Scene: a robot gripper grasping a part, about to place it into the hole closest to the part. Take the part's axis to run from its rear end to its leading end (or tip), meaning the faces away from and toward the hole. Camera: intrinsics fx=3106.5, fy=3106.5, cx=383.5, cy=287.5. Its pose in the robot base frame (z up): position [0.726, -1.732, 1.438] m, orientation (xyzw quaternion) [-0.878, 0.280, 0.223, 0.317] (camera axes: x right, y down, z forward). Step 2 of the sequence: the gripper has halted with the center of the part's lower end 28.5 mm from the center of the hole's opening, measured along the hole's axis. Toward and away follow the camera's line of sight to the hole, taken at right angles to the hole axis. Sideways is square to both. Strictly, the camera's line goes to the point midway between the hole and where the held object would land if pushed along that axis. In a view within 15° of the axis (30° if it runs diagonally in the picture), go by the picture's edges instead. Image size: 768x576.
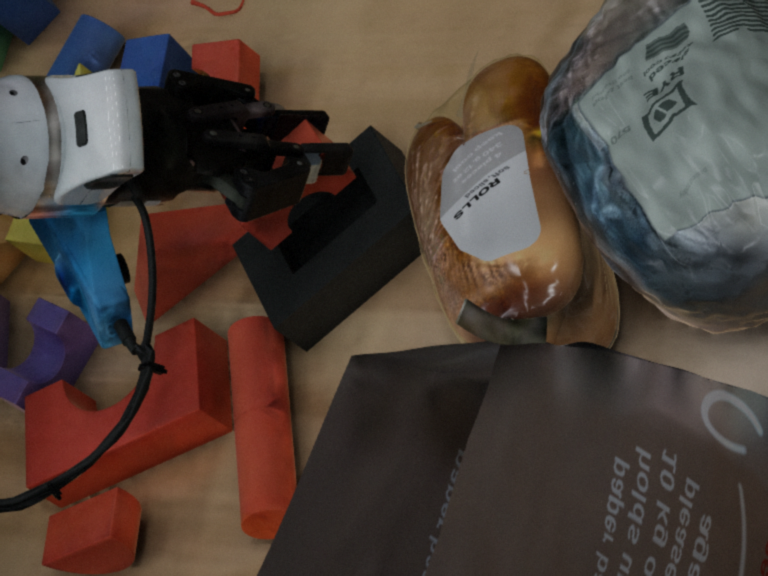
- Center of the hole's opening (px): [325, 220]
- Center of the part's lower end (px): [303, 197]
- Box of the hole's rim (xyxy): [274, 166, 377, 274]
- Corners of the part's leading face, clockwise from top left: [249, 216], [334, 143], [357, 177], [271, 251]
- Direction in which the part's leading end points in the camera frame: [0.51, 0.43, 0.75]
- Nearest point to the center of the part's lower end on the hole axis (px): [300, 201]
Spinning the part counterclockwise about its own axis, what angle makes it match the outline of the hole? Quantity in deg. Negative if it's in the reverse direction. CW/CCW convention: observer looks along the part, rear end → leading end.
-3
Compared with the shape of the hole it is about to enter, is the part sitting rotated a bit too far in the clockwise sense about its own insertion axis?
No
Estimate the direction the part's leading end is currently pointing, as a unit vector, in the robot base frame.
[-0.05, 0.05, -1.00]
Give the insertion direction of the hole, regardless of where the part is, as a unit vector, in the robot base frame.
[0.00, 0.00, -1.00]
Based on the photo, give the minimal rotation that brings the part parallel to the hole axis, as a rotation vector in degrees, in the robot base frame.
[-3, -3, 0]
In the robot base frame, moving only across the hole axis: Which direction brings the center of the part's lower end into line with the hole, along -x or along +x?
-x
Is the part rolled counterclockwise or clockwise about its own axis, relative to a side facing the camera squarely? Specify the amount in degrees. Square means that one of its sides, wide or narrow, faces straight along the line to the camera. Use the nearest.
Clockwise, 12 deg
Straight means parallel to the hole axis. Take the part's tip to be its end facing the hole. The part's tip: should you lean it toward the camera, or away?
toward
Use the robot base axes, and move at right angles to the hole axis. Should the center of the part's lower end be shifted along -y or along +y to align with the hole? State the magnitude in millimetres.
-y, 1.2 mm
